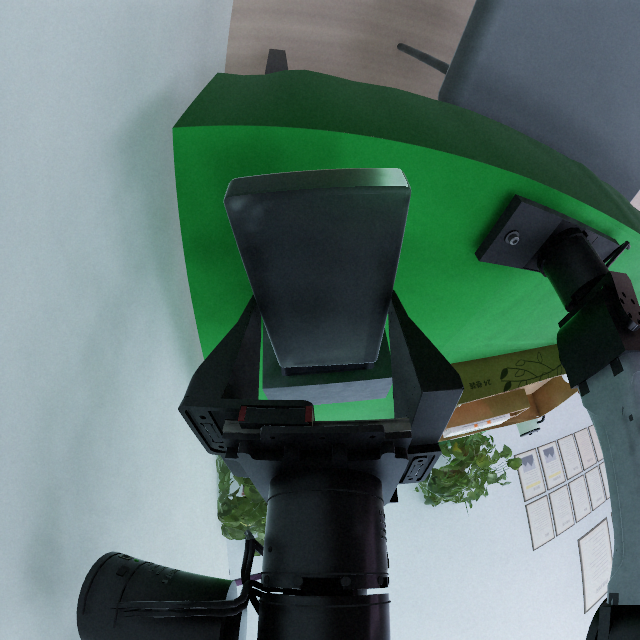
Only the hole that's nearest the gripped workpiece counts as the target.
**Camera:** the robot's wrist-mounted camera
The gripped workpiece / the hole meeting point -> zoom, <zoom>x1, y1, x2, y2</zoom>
<zoom>100, 120, 470, 490</zoom>
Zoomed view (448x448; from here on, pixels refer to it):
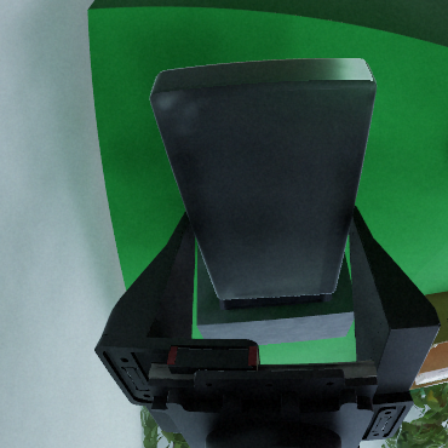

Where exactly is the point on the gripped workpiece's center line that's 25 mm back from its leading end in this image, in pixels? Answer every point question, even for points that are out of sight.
(274, 268)

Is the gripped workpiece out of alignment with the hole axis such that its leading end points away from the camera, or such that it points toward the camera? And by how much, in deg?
0.0 degrees

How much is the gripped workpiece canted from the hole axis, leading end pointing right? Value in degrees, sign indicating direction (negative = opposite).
1.3

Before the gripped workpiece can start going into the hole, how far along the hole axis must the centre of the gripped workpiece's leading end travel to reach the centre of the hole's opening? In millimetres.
18.0 mm

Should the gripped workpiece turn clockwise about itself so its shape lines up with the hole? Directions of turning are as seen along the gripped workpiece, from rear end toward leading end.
no

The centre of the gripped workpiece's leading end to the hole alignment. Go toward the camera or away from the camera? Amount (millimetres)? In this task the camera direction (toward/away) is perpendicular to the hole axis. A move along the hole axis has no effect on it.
away, 3.2 mm

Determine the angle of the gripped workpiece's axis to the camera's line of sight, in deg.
26.7 degrees

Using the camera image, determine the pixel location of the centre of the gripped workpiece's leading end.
(276, 286)

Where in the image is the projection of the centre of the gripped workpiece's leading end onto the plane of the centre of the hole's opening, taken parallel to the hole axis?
(276, 297)

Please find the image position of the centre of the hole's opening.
(275, 293)

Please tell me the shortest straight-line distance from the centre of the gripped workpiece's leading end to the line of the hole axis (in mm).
3.3 mm
